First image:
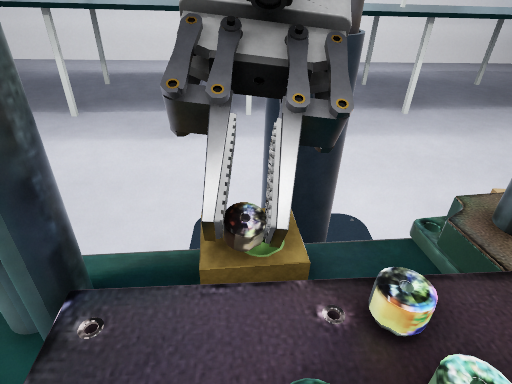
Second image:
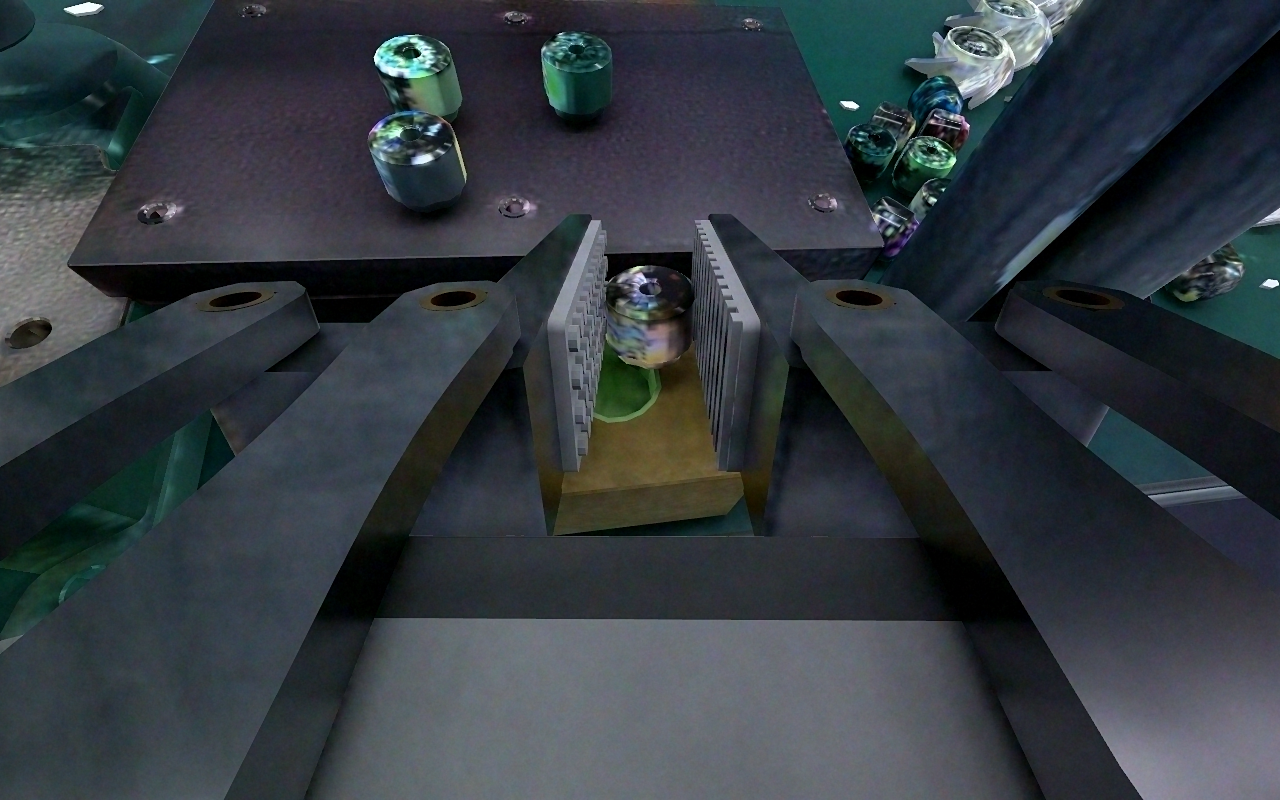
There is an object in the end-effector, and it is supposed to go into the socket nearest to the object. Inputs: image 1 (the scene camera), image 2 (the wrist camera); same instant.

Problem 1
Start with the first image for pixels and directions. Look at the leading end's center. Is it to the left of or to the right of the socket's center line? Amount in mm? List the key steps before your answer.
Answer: Leading end at (242, 239), socket at (260, 239)
Gap along the axis ≈ 4.0 mm
Pushed straight in, it lands at (242, 245)
Its miss has a component of 17.7 px left
Scale that way ≈ 2.1 px/mm
Offset = 17.7 / 2.1 = 8.4 mm
Answer: left, 8.4 mm

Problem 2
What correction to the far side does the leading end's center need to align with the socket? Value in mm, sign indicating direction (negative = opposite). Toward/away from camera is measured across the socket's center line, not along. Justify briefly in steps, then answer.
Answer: The first image: leading end at (242, 239), socket at (260, 239)
The second image: leading end at (649, 351), socket at (611, 376)
Let g be the gap along the axis, d the offset away from the first image's camera, and s the offset to the right in the first image
s ≈ -8.5 mm
In the first image it looks -0.1 mm out along the axis: 0.76 g + 0.65 d + 0.02 s = -0.1
In the second image it looks 6.1 mm out along the axis: 0.51 g - 0.86 d - 0.02 s = 6.1
Solving: g = 4.0 mm, d = -4.5 mm
Answer: 4.5

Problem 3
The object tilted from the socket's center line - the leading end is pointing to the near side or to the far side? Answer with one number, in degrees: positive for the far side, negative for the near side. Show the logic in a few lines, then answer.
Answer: Leading end at (242, 239)
10 mm back along its center line: (244, 226)
If it were straight, that would be at (242, 222)
The difference has a component of 3.8 px to the near side
At about 1.4 px/mm, that's 3.8 / 1.4 = 2.7 mm
Its top leans asin(2.7 / 10) = 16° that way, so its leading end points to the far side
Answer: 16

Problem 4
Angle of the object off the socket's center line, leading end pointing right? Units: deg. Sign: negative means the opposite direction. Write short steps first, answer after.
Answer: Leading end at (242, 239)
10 mm back along its center line: (244, 226)
If it were straight, that would be at (242, 222)
The difference has a component of 1.7 px right
At about 2.25 px/mm, that's 1.7 / 2.25 = 0.8 mm
Its top leans asin(0.8 / 10) = 5° that way, so its leading end points left
Answer: -5

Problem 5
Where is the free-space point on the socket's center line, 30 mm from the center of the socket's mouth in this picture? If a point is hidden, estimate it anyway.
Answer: (263, 187)

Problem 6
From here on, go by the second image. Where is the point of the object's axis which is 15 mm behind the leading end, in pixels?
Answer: (650, 295)

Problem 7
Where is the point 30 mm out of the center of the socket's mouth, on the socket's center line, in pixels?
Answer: (615, 289)

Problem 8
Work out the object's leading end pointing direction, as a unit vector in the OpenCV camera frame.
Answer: [0.01, 0.69, 0.73]

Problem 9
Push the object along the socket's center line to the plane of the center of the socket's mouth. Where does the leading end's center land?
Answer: (648, 360)

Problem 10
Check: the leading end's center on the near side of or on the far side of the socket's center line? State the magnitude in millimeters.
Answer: far side, 5.3 mm

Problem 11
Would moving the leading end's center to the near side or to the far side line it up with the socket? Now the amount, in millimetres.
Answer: near side, 5.3 mm

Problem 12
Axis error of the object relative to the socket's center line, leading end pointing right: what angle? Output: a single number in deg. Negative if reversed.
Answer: 6

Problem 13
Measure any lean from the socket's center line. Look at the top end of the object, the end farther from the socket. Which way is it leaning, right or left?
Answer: Left
